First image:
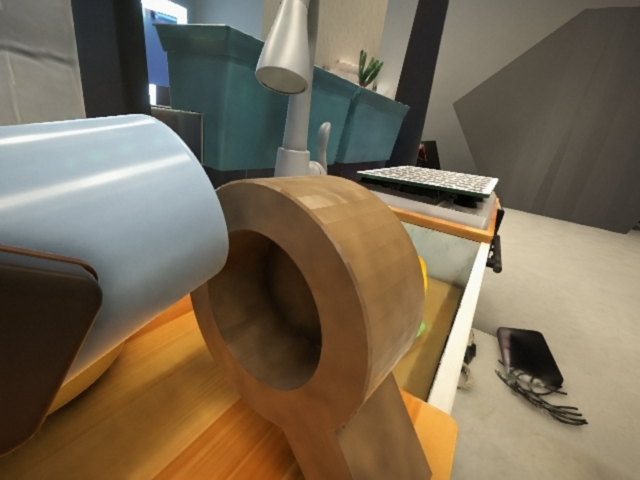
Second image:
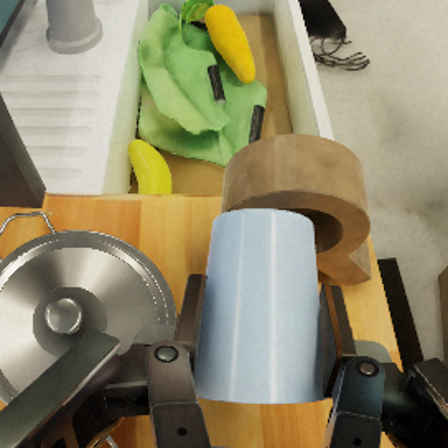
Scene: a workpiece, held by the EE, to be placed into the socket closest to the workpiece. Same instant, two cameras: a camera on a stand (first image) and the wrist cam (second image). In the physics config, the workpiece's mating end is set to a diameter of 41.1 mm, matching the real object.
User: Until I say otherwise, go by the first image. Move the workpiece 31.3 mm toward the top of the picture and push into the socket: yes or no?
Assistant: No. That move goes the wrong way. Tilt the workpiece's rear end 14 deg toward the top of the picture and 7 deg nearer to the camera, pivoting on its leading end. Shift the workpiece 31.3 mm toward the bottom of the picture. Then guide it straight in.
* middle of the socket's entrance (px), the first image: (255, 311)
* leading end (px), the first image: (177, 200)
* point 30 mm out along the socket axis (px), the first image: (130, 372)
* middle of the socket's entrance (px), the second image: (294, 234)
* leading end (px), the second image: (263, 222)
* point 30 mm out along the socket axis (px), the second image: (295, 296)
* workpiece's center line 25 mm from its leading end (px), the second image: (261, 287)
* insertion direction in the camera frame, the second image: [0.02, -0.71, 0.70]
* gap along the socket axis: 11.4 mm
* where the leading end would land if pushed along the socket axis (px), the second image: (263, 198)
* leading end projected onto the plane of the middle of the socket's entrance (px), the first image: (219, 196)

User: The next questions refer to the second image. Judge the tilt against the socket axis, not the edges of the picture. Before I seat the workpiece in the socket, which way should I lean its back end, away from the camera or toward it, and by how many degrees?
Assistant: Toward the camera, by 15 degrees.

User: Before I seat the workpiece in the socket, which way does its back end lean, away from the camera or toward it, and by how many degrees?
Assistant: Away from the camera, by 15 degrees.

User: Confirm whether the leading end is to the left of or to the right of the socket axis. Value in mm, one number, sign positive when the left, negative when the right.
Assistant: 13.0

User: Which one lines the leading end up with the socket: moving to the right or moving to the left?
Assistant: right
